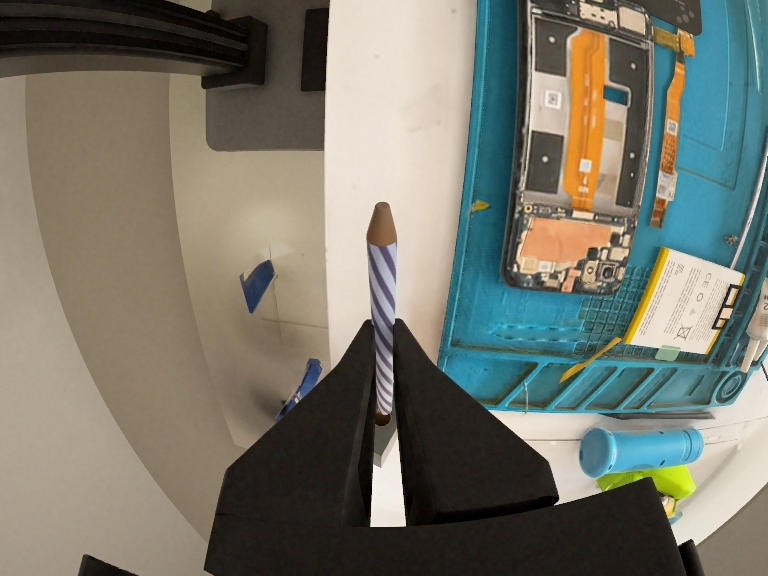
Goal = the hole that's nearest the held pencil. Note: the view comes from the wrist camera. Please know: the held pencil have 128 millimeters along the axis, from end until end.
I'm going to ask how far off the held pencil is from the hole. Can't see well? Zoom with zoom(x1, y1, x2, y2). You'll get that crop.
zoom(330, 350, 430, 450)
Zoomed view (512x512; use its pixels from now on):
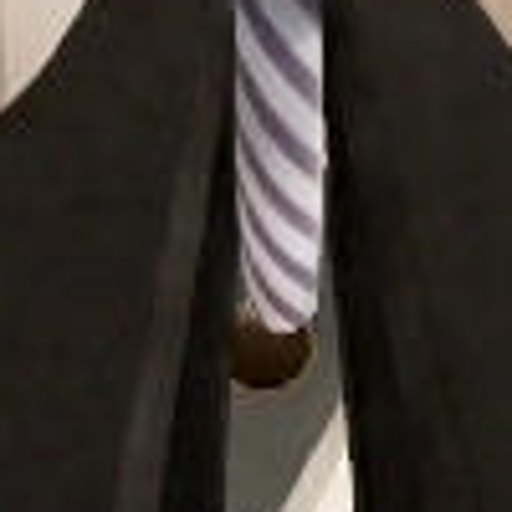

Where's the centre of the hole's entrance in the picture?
(264, 346)

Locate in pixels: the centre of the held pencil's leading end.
(281, 299)

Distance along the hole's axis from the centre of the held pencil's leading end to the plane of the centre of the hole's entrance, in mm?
5 mm

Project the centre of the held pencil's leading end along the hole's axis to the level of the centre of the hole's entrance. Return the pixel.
(280, 312)

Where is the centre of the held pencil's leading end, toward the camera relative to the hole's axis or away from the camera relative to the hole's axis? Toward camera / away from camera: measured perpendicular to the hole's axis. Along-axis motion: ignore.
away

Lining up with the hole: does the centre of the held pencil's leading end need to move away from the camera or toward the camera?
toward

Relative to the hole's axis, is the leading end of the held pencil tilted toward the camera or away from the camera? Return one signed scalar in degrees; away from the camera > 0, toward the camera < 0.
-1

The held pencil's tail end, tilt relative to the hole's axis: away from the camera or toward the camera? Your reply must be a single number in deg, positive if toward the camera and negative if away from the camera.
-1
